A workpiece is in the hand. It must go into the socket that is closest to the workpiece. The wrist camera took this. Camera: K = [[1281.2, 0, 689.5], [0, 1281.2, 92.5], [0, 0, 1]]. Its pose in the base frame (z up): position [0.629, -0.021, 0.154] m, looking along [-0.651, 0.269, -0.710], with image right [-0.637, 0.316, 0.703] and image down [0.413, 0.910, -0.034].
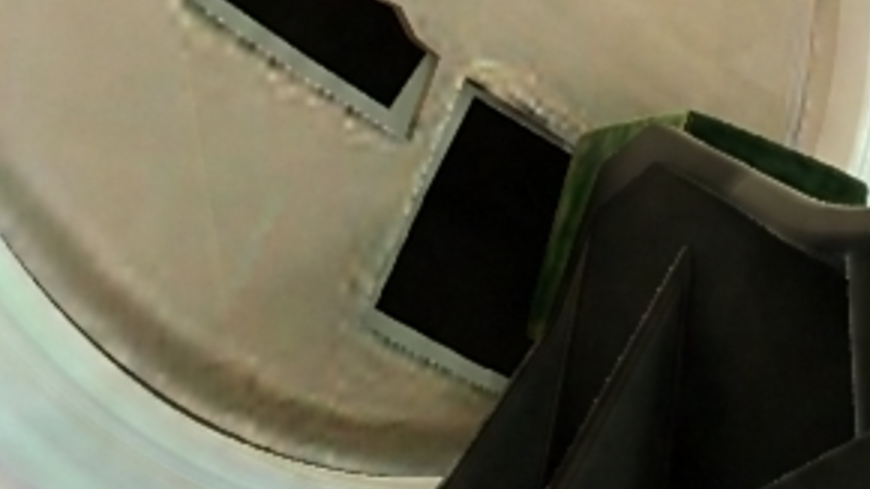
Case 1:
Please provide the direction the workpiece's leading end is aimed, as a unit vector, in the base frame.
[-0.16, 0.17, -0.97]
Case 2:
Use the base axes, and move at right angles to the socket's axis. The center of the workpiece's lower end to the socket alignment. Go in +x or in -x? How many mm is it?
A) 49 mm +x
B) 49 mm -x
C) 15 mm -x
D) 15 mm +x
D
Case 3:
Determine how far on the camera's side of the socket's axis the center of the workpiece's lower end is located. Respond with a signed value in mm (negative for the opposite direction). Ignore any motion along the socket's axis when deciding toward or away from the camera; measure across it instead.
-18
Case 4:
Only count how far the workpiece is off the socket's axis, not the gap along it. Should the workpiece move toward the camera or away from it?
toward
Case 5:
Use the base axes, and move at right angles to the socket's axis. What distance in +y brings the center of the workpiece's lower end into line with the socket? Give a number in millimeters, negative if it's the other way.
-9
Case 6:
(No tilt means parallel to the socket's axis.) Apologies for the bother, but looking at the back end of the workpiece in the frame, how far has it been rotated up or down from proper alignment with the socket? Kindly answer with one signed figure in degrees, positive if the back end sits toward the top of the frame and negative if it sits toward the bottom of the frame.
+3°
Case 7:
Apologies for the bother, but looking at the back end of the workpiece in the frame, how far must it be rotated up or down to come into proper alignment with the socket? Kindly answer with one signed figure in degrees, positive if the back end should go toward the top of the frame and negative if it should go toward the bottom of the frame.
-3°
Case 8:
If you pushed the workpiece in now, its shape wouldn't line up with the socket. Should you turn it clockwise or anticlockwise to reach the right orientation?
Turn it clockwise.
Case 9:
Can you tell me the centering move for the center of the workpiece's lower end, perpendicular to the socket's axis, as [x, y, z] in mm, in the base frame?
[15.1, -9.2, 0.0]
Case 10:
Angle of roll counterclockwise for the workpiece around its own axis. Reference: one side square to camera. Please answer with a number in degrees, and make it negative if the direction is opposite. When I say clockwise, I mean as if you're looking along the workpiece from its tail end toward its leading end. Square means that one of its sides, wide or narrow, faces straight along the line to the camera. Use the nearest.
-17
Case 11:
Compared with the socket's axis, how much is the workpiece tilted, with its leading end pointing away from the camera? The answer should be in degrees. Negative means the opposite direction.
13
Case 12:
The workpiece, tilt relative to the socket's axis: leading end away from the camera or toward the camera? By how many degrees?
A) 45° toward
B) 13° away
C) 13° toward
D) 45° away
B
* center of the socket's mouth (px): (521, 256)
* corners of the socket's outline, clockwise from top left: (466, 74), (654, 196), (572, 426), (357, 329)
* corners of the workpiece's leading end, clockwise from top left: (575, 128), (748, 194), (703, 392), (518, 339)
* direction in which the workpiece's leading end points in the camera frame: [-0.53, 0.12, 0.84]
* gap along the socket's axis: 4 mm
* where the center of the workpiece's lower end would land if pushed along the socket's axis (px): (620, 260)
